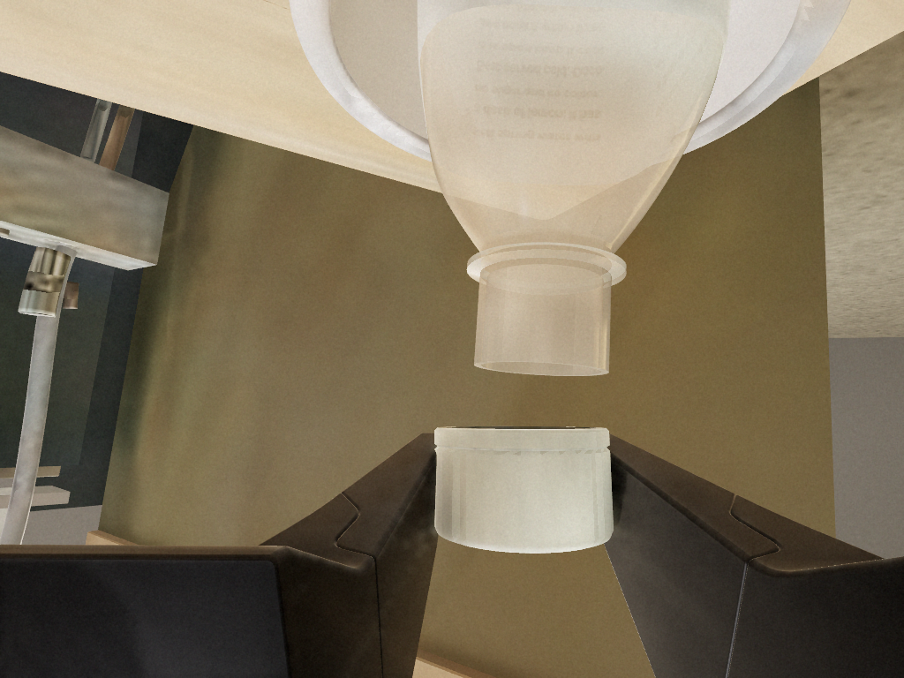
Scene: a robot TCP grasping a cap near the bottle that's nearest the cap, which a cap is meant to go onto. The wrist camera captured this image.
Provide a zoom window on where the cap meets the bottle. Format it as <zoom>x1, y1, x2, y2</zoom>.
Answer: <zoom>380, 300, 690, 610</zoom>
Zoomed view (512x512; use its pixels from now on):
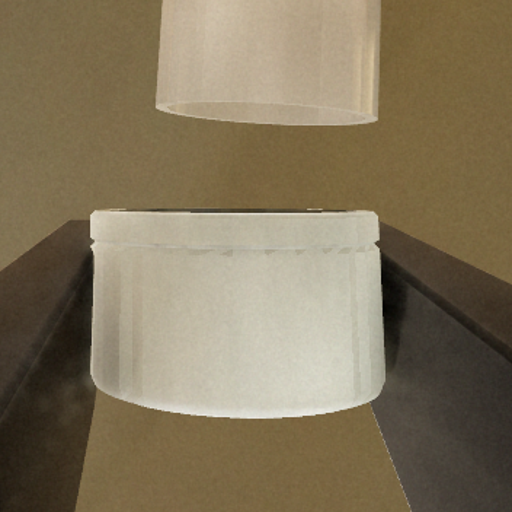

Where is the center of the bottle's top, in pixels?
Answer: (264, 114)

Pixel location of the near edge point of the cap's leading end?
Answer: (228, 213)

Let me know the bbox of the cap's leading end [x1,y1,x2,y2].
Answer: [90, 208, 377, 213]

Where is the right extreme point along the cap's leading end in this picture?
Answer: (376, 211)

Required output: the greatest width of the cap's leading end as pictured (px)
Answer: 287 px

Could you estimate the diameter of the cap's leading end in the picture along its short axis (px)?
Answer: 6 px

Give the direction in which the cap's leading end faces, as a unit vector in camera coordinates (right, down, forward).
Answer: [0.00, -0.99, 0.15]

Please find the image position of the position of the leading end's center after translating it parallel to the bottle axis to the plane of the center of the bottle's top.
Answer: (236, 115)

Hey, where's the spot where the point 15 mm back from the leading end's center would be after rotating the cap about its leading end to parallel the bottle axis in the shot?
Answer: (223, 345)

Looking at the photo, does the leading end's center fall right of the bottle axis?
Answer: no

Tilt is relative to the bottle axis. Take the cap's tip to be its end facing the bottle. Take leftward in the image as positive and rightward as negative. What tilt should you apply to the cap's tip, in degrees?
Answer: -4°
